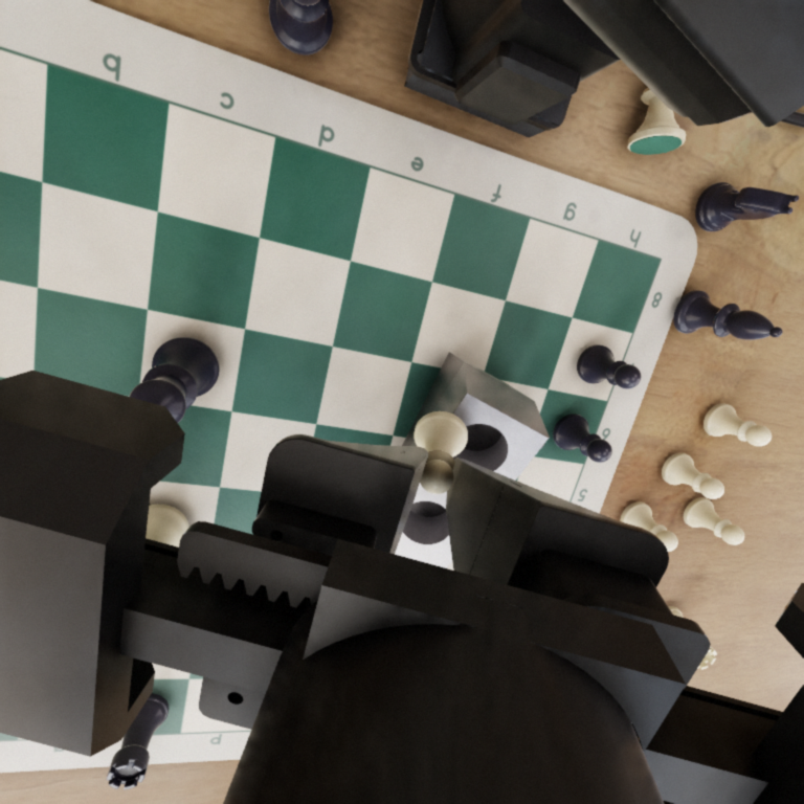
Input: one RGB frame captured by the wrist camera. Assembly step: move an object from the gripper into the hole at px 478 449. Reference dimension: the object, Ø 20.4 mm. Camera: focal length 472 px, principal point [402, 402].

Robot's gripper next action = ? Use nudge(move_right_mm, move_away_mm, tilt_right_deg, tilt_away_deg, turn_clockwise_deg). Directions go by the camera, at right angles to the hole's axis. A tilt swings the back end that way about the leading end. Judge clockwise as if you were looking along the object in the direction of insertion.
nudge(14.4, 8.9, 3, -7, 0)
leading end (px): [441, 432]
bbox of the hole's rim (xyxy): [449, 423, 508, 474]
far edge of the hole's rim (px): [479, 474]
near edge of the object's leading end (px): [439, 410]
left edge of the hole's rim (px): [449, 450]
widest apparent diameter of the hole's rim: 58 px
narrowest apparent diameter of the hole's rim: 50 px
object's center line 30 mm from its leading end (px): [435, 483]
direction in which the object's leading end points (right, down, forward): [0.13, -0.51, 0.85]
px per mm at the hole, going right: 2.6
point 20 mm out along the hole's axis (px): [481, 477]
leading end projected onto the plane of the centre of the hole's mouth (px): [441, 430]
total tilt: 8°
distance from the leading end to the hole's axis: 17 mm
